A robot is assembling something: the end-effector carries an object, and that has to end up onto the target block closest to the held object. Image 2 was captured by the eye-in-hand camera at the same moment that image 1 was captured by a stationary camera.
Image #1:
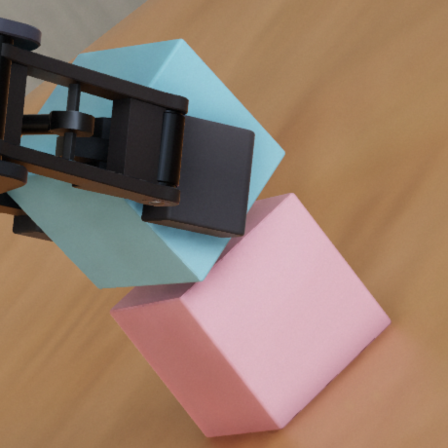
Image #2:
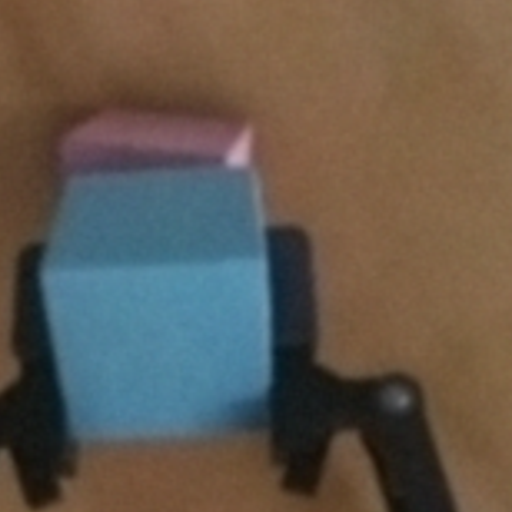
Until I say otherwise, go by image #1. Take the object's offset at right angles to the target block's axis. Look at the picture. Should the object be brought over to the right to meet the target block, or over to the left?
left
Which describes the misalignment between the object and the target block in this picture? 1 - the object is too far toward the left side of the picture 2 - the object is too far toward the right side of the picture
2
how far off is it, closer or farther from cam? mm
closer, 6.6 mm
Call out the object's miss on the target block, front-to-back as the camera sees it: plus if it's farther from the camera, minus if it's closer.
-6.6 mm
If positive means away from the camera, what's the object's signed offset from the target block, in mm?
-6.6 mm
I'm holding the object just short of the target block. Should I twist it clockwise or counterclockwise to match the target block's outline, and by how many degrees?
Clockwise, 7 degrees.
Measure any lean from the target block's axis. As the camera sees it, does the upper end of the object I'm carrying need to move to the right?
Yes
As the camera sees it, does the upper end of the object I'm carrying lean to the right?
No
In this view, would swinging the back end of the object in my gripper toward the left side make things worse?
Yes
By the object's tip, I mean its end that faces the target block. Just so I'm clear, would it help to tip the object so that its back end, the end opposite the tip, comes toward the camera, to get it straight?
No
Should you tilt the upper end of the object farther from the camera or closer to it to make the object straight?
farther
